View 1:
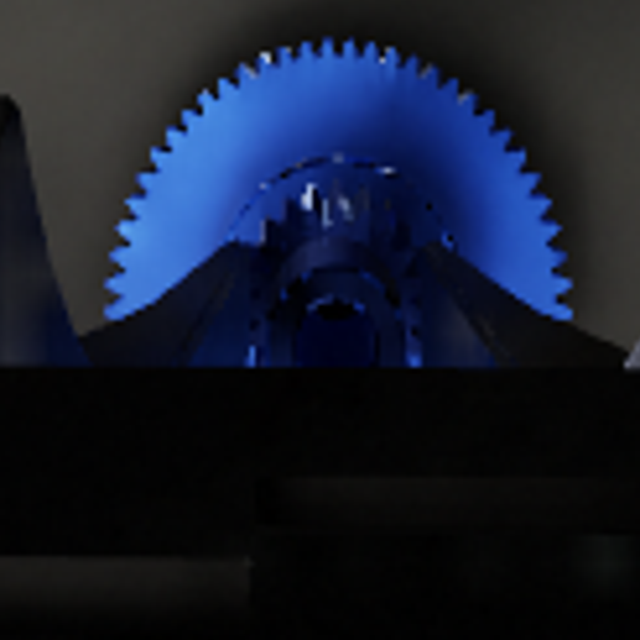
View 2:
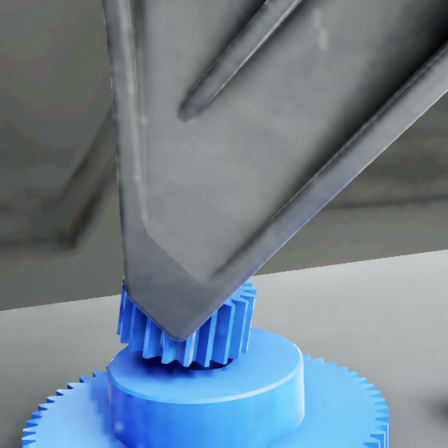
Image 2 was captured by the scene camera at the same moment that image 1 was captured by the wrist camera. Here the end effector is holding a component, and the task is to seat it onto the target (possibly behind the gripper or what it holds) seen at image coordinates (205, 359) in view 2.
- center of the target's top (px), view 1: (338, 311)
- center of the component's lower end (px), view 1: (333, 281)
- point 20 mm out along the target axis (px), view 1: (338, 342)
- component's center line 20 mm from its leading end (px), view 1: (335, 346)
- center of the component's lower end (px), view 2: (183, 339)
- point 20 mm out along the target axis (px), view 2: (200, 248)
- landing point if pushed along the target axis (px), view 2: (184, 360)
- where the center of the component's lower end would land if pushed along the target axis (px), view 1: (333, 277)

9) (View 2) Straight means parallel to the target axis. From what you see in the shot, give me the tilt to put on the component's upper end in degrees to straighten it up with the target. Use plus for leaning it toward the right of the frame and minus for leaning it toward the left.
-10.0°

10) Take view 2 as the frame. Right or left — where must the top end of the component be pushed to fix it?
It must be pushed to the left.

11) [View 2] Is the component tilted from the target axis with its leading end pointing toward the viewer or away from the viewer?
away

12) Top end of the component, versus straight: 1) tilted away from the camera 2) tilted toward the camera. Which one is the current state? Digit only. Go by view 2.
2

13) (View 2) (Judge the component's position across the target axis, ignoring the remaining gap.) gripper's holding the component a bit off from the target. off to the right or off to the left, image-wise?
to the left

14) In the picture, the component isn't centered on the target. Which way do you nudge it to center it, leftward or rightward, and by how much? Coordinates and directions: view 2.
Rightward, 3.7 mm

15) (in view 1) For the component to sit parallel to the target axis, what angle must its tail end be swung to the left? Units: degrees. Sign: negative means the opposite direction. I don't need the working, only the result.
+0.7

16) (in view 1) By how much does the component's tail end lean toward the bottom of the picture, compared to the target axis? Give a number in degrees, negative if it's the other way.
+10.1

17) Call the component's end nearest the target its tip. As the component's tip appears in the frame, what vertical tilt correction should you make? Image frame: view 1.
Tip tilted down
